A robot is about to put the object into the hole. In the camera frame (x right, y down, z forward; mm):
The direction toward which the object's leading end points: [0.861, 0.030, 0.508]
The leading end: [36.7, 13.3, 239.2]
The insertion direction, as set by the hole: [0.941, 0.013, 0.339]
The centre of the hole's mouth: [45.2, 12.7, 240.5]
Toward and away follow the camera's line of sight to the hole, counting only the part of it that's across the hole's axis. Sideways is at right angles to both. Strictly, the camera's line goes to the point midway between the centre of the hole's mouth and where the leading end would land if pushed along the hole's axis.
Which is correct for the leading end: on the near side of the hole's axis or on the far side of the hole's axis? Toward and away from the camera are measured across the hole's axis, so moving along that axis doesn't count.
Far side
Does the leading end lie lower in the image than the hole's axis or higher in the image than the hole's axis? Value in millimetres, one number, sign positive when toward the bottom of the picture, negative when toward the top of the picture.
+0.6
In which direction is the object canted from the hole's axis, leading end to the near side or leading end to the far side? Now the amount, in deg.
11° to the far side
